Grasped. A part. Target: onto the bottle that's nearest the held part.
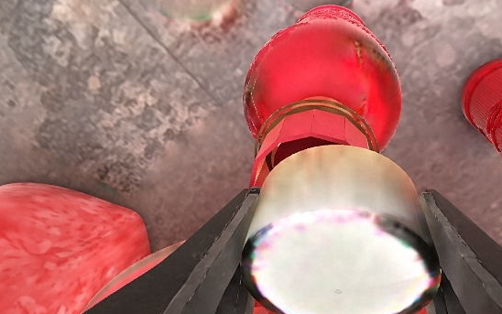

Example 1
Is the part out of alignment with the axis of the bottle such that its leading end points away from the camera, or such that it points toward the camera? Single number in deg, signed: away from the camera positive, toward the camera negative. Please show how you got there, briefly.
If it were straight, the part would be seen about 38° from end-on
It's seen about 48° from end-on
Its tail end leans 48 - 38 = 10° away from the camera, so its leading end points toward the camera
=> -10
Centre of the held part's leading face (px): (337, 205)
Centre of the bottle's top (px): (312, 190)
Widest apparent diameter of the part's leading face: 158 px
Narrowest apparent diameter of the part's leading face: 112 px
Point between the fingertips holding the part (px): (337, 206)
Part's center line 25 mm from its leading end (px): (337, 292)
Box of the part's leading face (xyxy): [260, 143, 418, 256]
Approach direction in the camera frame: [0.09, -0.32, 0.94]
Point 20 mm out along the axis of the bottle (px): (306, 238)
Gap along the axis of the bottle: 6.4 mm
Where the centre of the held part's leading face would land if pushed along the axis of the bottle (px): (337, 192)
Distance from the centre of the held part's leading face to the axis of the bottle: 7.9 mm
